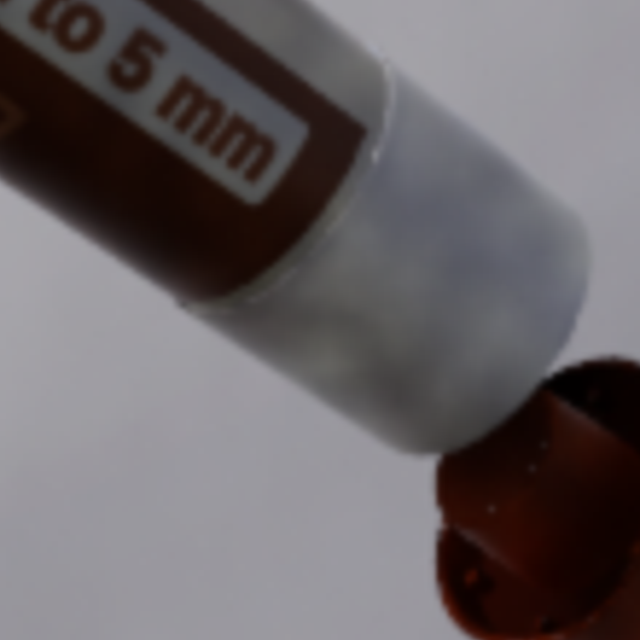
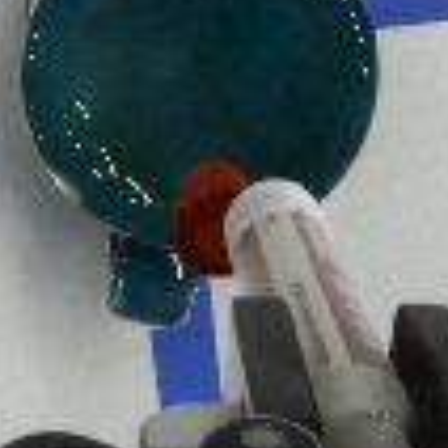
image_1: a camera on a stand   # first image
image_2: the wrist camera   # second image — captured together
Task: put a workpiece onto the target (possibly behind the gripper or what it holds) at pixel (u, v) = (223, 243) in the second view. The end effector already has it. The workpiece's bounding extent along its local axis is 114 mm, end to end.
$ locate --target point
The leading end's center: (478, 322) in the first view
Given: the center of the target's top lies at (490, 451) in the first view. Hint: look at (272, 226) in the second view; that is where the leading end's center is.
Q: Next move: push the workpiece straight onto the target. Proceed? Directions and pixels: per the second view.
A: Not yet. Shift the workpiece 10 mm left and 1 mm to the far side. Then guide it straight on.
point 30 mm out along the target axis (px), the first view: (88, 166)
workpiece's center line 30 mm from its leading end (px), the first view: (86, 37)
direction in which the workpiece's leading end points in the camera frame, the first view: [0.66, 0.53, 0.54]
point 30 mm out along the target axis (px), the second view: (236, 307)
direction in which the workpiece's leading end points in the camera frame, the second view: [-0.01, -0.37, 0.93]
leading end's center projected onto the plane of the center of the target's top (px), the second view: (272, 225)
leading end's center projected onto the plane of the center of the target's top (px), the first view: (482, 325)
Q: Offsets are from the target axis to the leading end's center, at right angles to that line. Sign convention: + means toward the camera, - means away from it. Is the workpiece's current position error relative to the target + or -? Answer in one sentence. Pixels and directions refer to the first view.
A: The error is -.
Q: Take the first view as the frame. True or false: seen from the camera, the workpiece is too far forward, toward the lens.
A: False
